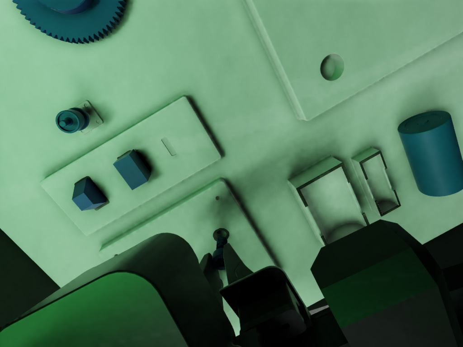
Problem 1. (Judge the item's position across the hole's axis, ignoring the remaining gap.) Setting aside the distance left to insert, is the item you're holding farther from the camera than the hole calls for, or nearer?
Farther
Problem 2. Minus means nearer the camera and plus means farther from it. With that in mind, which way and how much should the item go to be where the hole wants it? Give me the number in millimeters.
-3 mm
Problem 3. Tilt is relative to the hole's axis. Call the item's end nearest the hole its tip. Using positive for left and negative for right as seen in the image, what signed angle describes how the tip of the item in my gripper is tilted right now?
-6°
